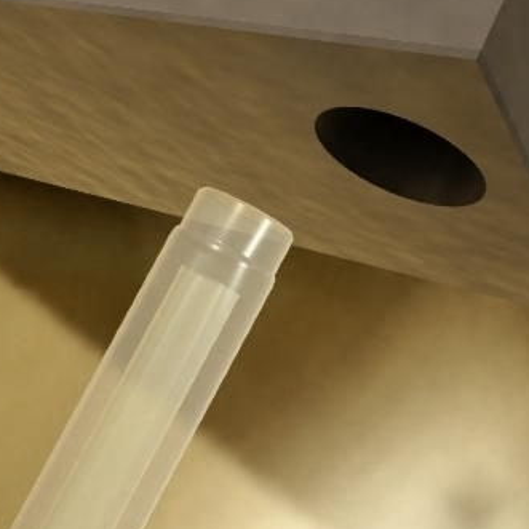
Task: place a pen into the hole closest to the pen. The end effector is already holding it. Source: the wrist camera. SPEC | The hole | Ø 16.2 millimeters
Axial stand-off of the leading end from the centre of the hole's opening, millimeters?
10 mm

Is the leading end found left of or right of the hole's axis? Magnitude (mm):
10 mm left

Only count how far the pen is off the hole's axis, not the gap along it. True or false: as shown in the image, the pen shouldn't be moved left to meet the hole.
True

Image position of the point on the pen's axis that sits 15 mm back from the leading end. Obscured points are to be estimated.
(168, 359)

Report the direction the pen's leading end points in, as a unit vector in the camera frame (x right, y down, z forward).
[0.47, -0.88, 0.04]

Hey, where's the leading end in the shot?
(248, 211)

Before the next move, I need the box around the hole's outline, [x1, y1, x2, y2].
[314, 106, 486, 206]

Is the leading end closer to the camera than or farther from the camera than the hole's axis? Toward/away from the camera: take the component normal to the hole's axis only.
Farther

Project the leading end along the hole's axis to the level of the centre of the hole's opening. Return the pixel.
(292, 121)

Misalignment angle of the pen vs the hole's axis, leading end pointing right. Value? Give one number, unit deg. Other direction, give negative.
+2.6

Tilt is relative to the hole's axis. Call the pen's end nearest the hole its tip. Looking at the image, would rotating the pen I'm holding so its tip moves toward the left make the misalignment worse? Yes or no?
No

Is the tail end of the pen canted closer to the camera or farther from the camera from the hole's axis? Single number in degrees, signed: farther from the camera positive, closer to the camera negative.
+10.5

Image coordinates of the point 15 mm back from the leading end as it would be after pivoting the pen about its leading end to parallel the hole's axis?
(174, 360)

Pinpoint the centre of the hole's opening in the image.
(398, 159)
